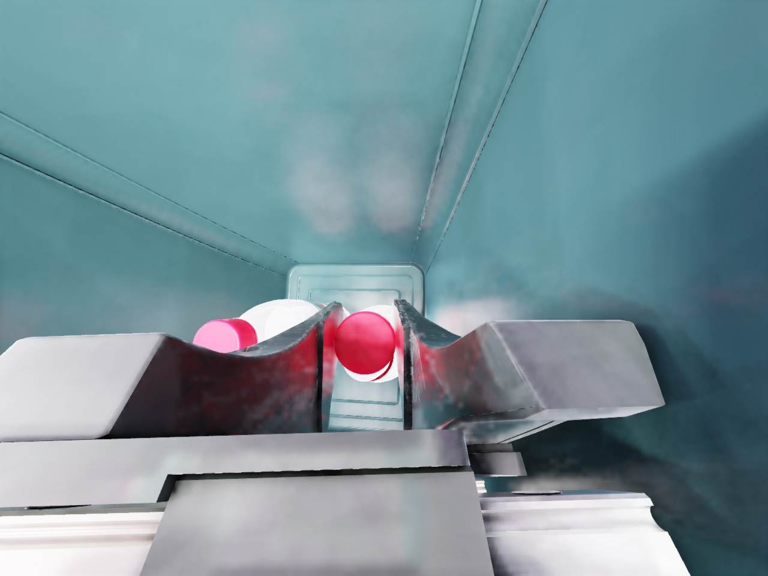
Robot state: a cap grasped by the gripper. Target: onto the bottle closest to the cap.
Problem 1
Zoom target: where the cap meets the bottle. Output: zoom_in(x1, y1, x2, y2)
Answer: zoom_in(270, 260, 420, 410)
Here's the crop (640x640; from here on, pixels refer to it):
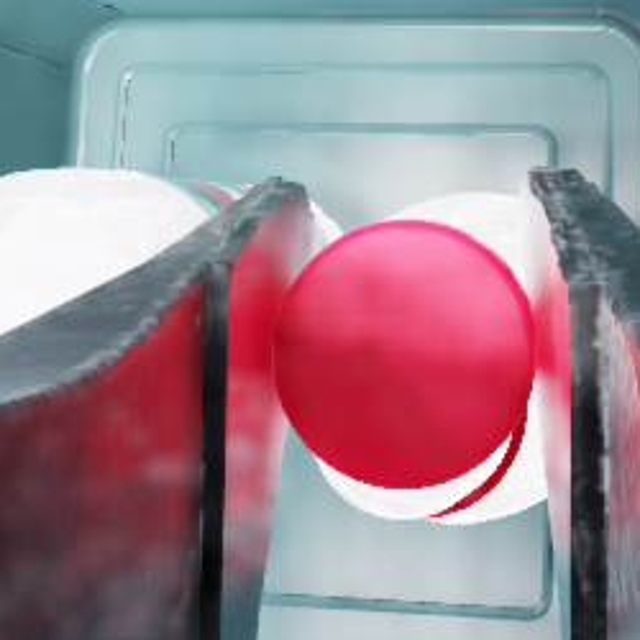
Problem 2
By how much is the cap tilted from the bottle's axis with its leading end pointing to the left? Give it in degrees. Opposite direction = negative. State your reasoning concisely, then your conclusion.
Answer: Leading end at (413, 342)
10 mm back along its center line: (405, 350)
If it were straight, that would be at (398, 351)
The difference has a component of 7.2 px to the right
At about 8.33 px/mm, that's 7.2 / 8.33 = 0.9 mm
Its rear end leans asin(0.9 / 10) = 5° that way, so its leading end points to the left
Answer: 5
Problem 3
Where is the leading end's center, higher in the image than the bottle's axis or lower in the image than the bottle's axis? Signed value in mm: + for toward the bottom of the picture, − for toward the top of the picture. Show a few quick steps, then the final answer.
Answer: Leading end at (413, 342), bottle at (400, 422)
Gap along the axis ≈ 3.2 mm
Pushed straight on, it lands at (417, 339)
Its miss has a component of 83.4 px toward the top of the picture
Scale that way ≈ 7.81 px/mm
Offset = 83.4 / 7.81 = 10.7 mm
Answer: -10.7
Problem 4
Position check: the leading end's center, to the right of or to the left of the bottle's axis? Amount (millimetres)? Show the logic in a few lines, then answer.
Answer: Leading end at (413, 342), bottle at (400, 422)
Gap along the axis ≈ 3.2 mm
Pushed straight on, it lands at (417, 339)
Its miss has a component of 16.6 px to the right
Scale that way ≈ 7.55 px/mm
Offset = 16.6 / 7.55 = 2.2 mm
Answer: 2.2 mm right
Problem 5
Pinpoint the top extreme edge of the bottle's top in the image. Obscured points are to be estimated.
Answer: (401, 325)
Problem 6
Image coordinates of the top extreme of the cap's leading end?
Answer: (414, 218)
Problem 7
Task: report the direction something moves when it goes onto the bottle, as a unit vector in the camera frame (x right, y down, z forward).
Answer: [0.10, 0.10, 0.99]
